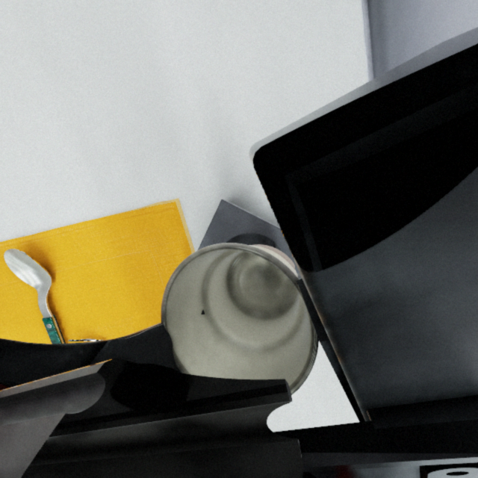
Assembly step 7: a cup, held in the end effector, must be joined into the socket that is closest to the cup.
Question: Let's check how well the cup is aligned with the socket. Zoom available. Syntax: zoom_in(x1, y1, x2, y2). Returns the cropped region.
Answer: zoom_in(150, 160, 410, 420)
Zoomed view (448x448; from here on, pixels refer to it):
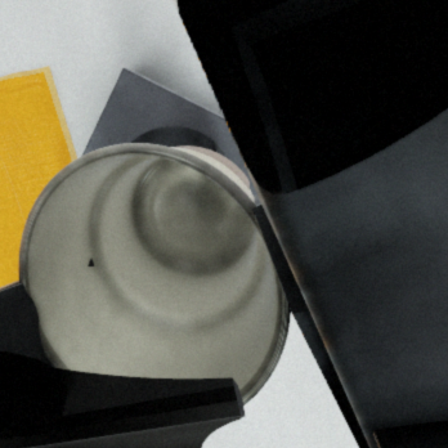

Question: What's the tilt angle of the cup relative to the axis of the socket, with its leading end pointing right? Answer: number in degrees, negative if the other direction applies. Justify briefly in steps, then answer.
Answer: Leading end at [190, 211]
50 mm back along its center line: [167, 244]
If it were straight, that would be at [205, 267]
The difference has a component of 32.1 px left
At about 2.68 px/mm, that's 32.1 / 2.68 = 12.0 mm
Its tail end leans asin(12.0 / 50) = 14° that way, so its leading end points right
Answer: +14

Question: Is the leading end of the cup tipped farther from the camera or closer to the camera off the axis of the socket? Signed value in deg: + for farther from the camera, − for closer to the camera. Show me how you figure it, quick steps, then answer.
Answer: Leading end at [190, 211]
50 mm back along its center line: [167, 244]
If it were straight, that would be at [205, 267]
The difference has a component of 26.7 px closer to the camera
At about 2.44 px/mm, that's 26.7 / 2.44 = 10.9 mm
Its tail end leans asin(10.9 / 50) = 13° that way, so its leading end points farther from the camera
Answer: +13

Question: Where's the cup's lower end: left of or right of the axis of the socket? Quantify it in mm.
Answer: Right, 6.6 mm

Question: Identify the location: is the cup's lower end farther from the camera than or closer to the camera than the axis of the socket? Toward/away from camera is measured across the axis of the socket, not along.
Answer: Farther

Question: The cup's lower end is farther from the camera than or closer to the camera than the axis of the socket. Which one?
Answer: Farther
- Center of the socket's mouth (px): [172, 186]
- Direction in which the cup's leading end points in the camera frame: [0.28, -0.02, 0.96]
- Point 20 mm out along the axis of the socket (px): [174, 199]
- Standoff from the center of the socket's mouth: 23.4 mm
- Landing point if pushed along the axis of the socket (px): [186, 195]
